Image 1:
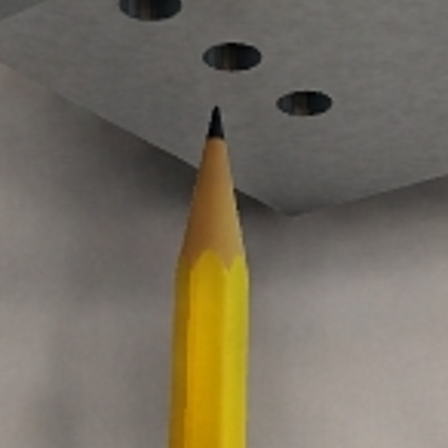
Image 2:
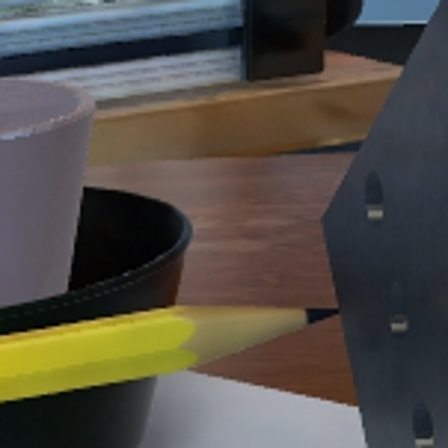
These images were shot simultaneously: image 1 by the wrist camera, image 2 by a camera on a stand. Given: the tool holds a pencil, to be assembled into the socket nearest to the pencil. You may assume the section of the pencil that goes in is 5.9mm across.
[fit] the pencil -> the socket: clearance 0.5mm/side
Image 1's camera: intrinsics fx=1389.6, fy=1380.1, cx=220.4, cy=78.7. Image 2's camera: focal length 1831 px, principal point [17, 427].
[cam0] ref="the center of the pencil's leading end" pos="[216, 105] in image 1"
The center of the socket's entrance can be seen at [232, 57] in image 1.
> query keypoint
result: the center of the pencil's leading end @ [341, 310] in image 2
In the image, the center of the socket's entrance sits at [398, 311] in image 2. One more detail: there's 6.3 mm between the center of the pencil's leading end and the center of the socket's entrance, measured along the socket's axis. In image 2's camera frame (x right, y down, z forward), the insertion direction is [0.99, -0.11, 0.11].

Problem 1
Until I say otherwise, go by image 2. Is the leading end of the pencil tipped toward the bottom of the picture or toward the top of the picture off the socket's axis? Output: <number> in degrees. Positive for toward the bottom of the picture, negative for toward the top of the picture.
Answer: -4

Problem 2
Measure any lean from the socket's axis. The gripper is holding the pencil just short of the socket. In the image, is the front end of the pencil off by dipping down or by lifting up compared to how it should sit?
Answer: up

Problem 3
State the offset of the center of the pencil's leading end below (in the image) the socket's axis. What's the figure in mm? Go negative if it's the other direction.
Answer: -0.7

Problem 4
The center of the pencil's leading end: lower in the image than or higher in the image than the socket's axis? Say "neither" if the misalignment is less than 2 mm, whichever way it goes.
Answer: neither

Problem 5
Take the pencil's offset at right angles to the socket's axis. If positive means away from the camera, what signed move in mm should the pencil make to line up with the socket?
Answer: -1.6 mm

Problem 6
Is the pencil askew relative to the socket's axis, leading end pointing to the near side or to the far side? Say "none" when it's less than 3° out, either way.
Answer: none

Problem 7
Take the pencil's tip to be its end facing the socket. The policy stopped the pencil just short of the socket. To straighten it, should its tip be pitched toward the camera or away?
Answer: Its tip should be pitched away from the camera.

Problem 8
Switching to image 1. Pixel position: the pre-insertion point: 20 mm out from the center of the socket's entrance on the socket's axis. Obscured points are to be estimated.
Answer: [231, 219]

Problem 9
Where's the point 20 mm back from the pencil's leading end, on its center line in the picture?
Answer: [211, 278]

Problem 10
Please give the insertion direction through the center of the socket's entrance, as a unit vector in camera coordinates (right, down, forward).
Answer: [0.01, -0.88, 0.47]

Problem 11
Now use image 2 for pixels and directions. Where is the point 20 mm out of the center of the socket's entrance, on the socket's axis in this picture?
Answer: [230, 328]

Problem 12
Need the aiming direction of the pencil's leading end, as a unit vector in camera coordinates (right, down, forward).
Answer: [0.98, -0.17, 0.06]

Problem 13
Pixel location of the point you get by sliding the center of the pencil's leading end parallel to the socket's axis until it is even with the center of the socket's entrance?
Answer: [393, 305]

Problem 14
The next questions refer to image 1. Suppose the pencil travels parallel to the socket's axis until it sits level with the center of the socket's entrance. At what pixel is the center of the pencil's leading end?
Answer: [216, 56]

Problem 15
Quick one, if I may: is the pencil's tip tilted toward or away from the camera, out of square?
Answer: Toward

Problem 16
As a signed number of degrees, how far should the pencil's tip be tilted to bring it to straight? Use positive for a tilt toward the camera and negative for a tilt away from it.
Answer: -4°

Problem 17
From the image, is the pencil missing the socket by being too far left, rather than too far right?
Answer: Yes

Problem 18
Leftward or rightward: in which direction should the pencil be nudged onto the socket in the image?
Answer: Rightward
